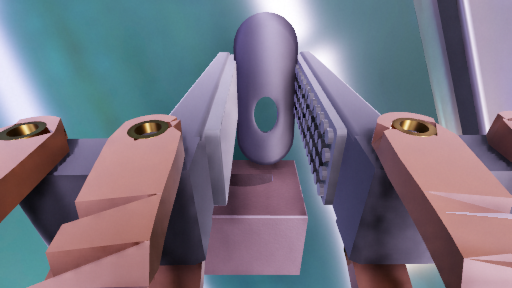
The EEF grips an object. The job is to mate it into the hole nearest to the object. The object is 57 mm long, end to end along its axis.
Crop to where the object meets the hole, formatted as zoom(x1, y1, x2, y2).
zoom(130, 0, 380, 250)
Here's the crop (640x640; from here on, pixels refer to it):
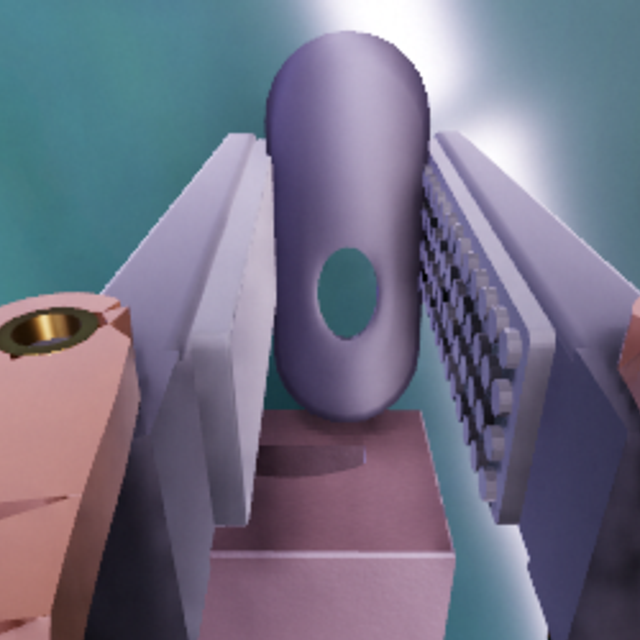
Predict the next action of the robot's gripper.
Swing the object's rear end 10.6 degrees towards the camera, pivoting on its leading end. Shift the object 9.2 mm left and 4.5 mm towards the camera. Then guide it straight in.
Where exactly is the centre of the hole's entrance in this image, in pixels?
(289, 461)
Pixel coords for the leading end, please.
(346, 417)
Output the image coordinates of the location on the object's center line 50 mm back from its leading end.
(346, 87)
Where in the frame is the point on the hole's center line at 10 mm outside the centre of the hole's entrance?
(288, 409)
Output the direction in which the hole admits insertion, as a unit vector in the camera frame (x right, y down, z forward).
[-0.01, 0.86, 0.50]
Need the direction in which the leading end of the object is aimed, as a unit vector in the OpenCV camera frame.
[0.01, 0.94, 0.34]
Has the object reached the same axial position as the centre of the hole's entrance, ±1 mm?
No
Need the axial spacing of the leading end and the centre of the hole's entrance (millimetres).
5.5 mm
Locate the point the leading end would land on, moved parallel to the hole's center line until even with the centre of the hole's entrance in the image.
(345, 444)
